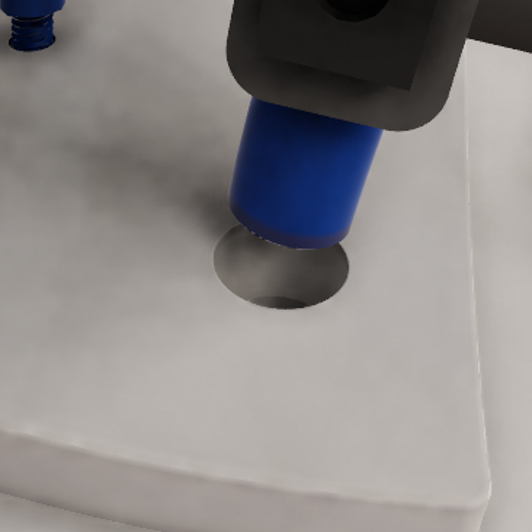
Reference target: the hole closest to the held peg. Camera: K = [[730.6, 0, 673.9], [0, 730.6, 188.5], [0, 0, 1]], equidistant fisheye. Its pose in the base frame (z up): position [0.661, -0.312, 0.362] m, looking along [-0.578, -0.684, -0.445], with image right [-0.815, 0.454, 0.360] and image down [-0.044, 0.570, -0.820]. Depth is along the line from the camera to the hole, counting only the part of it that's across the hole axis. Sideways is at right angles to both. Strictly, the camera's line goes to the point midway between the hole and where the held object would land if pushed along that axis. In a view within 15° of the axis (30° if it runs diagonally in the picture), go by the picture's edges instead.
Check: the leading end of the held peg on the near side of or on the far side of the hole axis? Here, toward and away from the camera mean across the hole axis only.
far side
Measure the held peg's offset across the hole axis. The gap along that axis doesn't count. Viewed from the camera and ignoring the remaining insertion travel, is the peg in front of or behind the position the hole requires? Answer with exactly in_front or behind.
behind
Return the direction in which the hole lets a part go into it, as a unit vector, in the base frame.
[0.00, 0.00, -1.00]
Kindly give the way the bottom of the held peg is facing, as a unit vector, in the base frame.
[0.15, 0.04, -0.99]
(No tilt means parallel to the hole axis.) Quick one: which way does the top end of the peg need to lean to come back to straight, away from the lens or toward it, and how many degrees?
Toward the lens, 3°
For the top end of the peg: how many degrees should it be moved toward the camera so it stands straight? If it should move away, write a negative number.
+3°
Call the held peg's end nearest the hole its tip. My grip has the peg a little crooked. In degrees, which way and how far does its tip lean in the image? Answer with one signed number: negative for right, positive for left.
8°
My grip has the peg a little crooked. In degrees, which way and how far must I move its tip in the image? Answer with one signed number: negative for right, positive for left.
-8°
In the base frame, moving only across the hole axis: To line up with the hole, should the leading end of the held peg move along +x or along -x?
+x
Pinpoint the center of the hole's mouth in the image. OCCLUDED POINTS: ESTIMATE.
(281, 259)
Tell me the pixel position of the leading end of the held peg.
(289, 211)
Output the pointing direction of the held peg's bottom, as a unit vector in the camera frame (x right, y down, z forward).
[-0.46, 0.83, 0.32]
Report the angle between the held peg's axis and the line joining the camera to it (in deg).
58 degrees
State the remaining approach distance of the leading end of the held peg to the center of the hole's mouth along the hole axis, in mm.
3 mm
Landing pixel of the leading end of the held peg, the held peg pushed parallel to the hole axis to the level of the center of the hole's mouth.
(287, 232)
